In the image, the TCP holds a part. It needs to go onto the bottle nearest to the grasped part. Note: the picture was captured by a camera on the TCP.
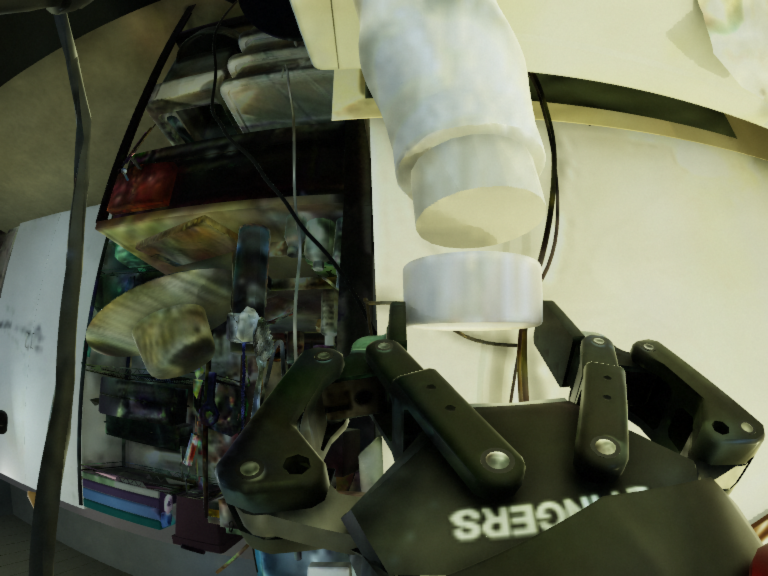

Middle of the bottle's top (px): (482, 221)
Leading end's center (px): (472, 267)
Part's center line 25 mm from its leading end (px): (473, 323)
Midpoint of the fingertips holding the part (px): (471, 316)
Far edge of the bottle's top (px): (485, 247)
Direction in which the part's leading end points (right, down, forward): [0.01, -0.99, 0.16]
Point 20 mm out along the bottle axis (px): (489, 266)
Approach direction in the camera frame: [-0.06, -0.95, 0.31]
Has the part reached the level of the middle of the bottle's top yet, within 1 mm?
No
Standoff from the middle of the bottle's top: 13.2 mm
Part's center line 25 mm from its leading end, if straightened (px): (479, 322)
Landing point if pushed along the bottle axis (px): (468, 240)
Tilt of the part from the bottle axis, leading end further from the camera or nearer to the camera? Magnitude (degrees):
Nearer, 7.1°
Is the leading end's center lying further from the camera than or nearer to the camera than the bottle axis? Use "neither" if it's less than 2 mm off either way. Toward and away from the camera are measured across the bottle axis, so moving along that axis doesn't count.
Further
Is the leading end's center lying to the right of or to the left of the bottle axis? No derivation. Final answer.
Left
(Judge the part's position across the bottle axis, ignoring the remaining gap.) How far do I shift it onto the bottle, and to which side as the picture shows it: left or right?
7.5 mm to the right
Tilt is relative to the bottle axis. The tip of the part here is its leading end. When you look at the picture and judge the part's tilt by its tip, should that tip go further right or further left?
The tip should go further left.
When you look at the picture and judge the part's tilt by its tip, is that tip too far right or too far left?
The tip is too far right.
